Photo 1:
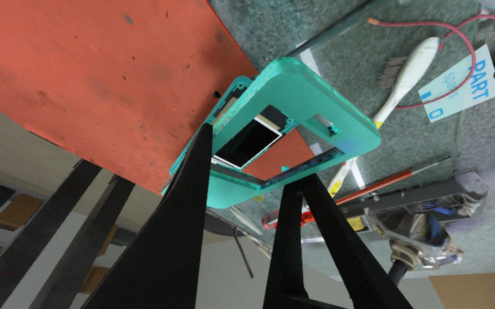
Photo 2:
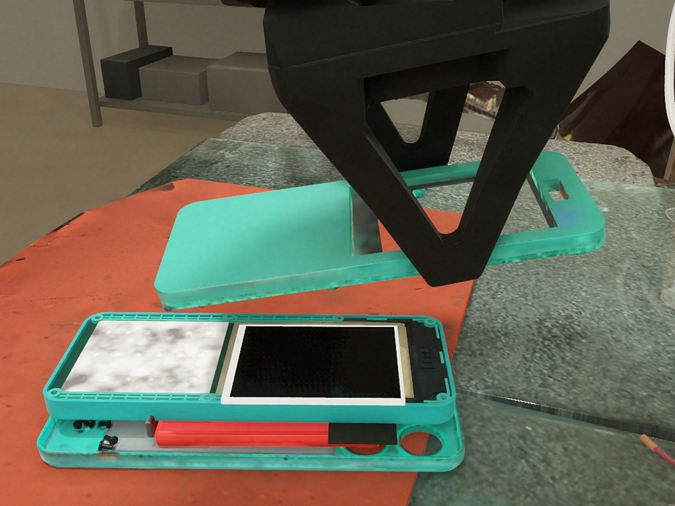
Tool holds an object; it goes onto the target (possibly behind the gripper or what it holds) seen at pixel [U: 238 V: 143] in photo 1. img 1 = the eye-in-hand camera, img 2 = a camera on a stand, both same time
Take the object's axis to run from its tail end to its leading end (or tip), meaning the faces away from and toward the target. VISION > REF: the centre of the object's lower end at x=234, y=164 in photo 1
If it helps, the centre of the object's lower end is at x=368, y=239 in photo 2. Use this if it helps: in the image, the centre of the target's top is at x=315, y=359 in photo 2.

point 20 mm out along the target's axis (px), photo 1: x=236, y=163
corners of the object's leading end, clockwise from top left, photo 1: x=267, y=55, x=366, y=130, x=223, y=198, x=162, y=183
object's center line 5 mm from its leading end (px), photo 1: x=233, y=172
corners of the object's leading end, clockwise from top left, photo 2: x=190, y=225, x=543, y=173, x=591, y=257, x=162, y=317
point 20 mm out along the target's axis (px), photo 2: x=314, y=305
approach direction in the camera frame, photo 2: [0.00, 0.89, 0.46]
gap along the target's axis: 36.9 mm
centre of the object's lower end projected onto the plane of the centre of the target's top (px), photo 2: x=365, y=340
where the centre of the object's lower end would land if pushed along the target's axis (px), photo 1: x=239, y=123
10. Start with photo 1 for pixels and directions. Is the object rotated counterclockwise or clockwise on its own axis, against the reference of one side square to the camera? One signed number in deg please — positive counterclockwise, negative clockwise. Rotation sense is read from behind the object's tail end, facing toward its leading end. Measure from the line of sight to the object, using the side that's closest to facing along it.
-28
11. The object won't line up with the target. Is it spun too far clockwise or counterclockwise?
It's spun 2° too far counterclockwise.
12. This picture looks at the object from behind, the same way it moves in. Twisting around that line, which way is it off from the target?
Counterclockwise.
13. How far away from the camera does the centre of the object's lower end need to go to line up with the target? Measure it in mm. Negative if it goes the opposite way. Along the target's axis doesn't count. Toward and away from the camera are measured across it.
19.3
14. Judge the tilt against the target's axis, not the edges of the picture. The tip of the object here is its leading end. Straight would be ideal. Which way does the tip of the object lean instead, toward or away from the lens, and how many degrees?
Toward the lens, 11°
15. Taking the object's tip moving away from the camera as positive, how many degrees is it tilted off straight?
-11°
